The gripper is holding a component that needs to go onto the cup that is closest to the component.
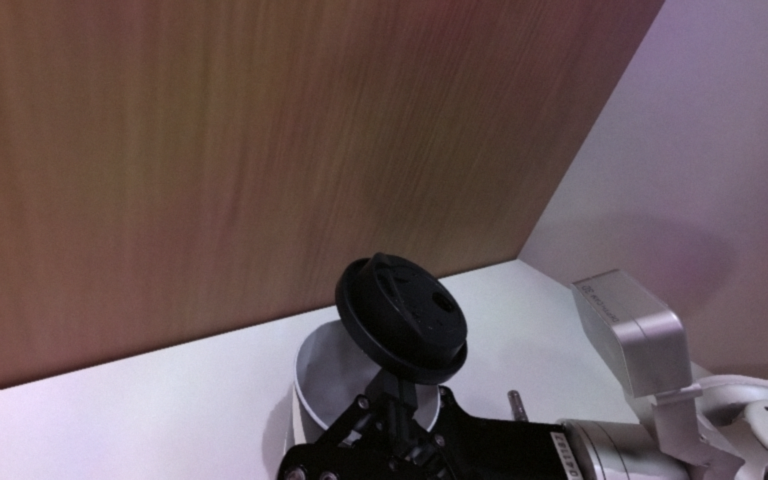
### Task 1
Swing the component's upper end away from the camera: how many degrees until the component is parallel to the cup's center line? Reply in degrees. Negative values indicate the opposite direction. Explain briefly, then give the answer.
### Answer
If it were straight, the component would be seen about 56° from end-on
It's seen about 56° from end-on
Its upper end leans 56 - 56 = 0°
Answer: 0
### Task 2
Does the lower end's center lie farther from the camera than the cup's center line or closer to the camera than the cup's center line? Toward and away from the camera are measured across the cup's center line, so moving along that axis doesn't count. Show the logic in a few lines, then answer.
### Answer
Lower end at [399, 316], cup at [370, 369]
Gap along the axis ≈ 26.5 mm
Pushed straight on, it lands at [385, 347]
Its miss has a component of 26.8 px farther from the camera
Scale that way ≈ 1.15 px/mm
Offset = 26.8 / 1.15 = 23.3 mm
Answer: Farther
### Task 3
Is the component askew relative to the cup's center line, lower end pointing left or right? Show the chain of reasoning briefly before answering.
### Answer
Lower end at [399, 316]
20 mm back along its center line: [417, 294]
If it were straight, that would be at [411, 290]
The difference has a component of 7.2 px right
At about 1.69 px/mm, that's 7.2 / 1.69 = 4.3 mm
Its upper end leans asin(4.3 / 20) = 12° that way, so its lower end points left
Answer: Left
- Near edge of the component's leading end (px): [378, 365]
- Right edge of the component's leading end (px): [459, 359]
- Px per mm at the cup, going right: 1.7
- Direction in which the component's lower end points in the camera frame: [-0.51, 0.76, 0.40]
